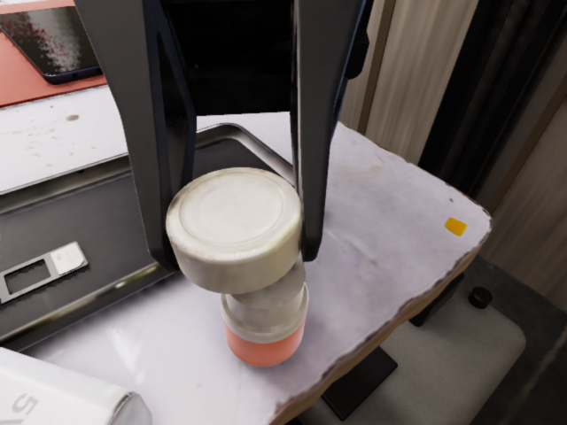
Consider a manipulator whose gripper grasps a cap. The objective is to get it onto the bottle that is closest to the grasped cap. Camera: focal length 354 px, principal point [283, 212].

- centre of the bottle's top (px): [264, 272]
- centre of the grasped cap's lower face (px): [239, 241]
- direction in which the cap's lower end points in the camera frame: [0.01, 0.74, 0.68]
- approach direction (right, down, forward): [-0.05, 0.73, 0.68]
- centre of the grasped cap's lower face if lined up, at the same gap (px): [265, 233]
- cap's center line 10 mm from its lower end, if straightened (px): [238, 212]
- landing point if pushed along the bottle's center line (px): [241, 280]
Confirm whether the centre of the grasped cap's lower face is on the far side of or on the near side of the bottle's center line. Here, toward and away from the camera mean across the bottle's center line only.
near side
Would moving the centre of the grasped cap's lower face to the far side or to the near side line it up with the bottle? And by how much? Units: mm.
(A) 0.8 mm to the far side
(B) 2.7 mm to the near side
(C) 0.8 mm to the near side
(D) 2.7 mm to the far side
D
